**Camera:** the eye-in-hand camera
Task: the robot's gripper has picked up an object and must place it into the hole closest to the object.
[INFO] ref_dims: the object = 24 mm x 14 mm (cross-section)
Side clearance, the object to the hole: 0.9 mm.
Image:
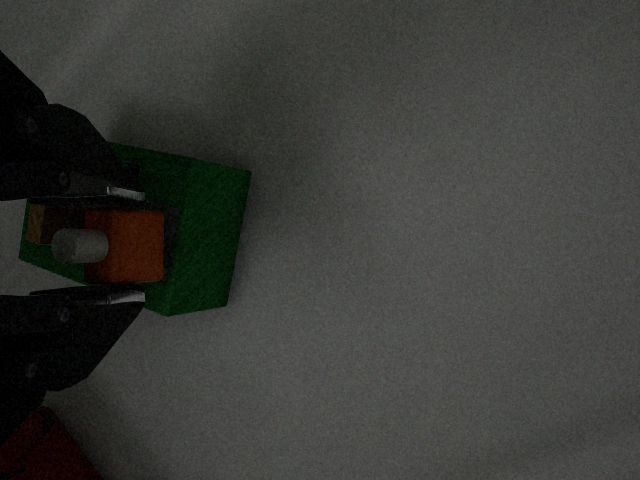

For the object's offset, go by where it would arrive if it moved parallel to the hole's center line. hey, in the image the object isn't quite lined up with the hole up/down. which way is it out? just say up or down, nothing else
down

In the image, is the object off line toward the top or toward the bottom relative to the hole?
Toward the bottom

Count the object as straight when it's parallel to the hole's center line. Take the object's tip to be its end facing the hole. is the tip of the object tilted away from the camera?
yes

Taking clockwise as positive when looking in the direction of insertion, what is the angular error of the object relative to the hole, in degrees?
-12°

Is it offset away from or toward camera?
Toward

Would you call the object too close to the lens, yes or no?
Yes

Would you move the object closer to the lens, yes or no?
No
